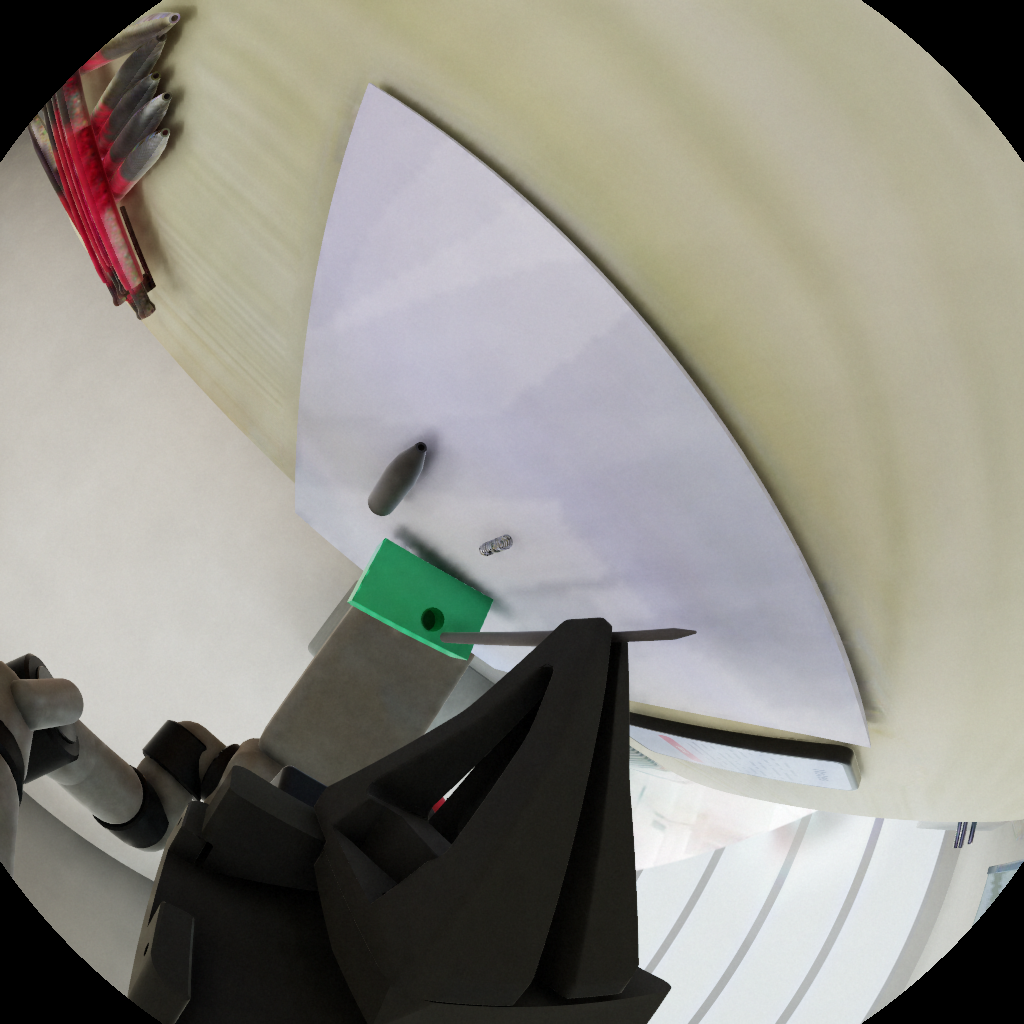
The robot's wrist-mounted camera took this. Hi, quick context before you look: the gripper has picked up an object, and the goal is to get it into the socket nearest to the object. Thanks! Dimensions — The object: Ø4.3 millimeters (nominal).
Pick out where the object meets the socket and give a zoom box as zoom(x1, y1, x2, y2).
zoom(380, 590, 480, 690)
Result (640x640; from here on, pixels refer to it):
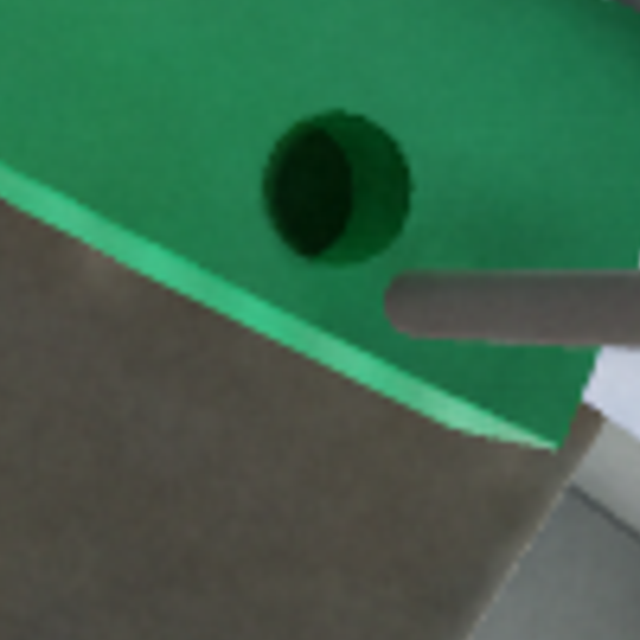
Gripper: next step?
Swing the object's rear end 6 degrees to the near side, pivoting on its leading end. Move the object 7.1 mm toward the top of the picture and 2.3 mm to the near side. Then slide it straight in.
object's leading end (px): x=416, y=302
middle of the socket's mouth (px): x=338, y=188
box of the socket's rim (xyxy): [263, 111, 411, 266]
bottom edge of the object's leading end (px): x=415, y=337
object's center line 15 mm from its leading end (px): x=523, y=306
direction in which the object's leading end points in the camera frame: [-0.55, 0.24, 0.80]
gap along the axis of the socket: 9.4 mm
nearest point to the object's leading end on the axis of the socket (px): x=382, y=187
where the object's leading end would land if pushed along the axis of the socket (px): x=370, y=298
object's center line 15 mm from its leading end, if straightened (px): x=499, y=309
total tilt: 6 degrees
